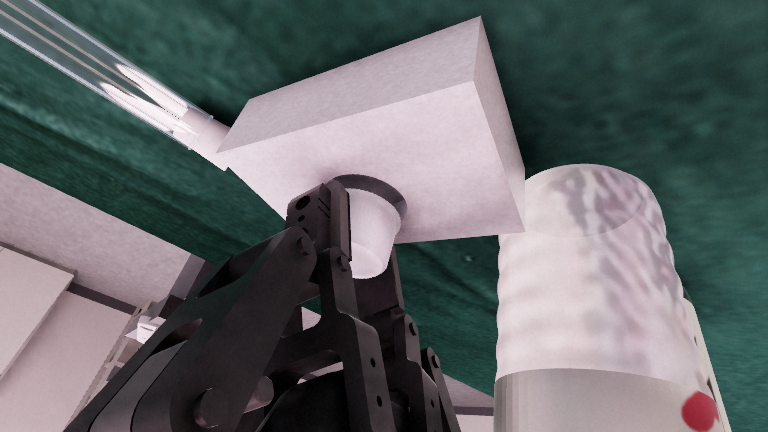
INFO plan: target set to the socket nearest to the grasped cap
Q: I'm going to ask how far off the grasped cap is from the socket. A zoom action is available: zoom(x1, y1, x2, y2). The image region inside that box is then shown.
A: zoom(270, 130, 420, 280)
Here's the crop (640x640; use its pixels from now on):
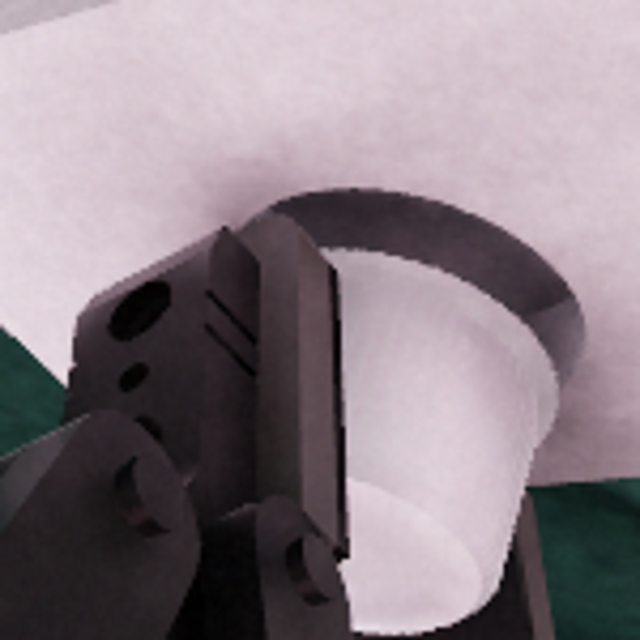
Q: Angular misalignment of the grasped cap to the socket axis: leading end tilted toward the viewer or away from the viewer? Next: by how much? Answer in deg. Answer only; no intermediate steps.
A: away, 1 degree
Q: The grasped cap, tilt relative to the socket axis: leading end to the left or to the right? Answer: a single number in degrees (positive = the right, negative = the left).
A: 1
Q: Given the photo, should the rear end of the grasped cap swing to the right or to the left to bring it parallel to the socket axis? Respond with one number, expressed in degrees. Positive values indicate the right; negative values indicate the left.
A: 1
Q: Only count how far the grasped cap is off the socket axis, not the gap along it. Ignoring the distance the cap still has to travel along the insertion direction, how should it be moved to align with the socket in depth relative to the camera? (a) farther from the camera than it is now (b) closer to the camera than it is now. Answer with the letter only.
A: b
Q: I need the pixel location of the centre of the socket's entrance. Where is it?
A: [404, 313]
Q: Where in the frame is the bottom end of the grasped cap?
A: [387, 365]
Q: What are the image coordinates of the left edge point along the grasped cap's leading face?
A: [218, 313]
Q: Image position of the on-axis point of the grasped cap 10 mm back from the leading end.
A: [361, 447]
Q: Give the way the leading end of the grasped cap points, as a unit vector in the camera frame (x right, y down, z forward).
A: [0.21, -0.79, 0.58]
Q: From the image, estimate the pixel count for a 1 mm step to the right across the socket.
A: 10.3
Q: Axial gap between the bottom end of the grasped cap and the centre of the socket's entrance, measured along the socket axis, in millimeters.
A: 2.6 mm
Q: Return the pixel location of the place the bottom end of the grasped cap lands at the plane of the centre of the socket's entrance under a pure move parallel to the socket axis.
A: [393, 344]
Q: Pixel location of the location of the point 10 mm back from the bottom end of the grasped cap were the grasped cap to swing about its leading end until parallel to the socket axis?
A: [362, 449]
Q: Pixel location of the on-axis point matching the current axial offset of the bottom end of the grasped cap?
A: [398, 334]
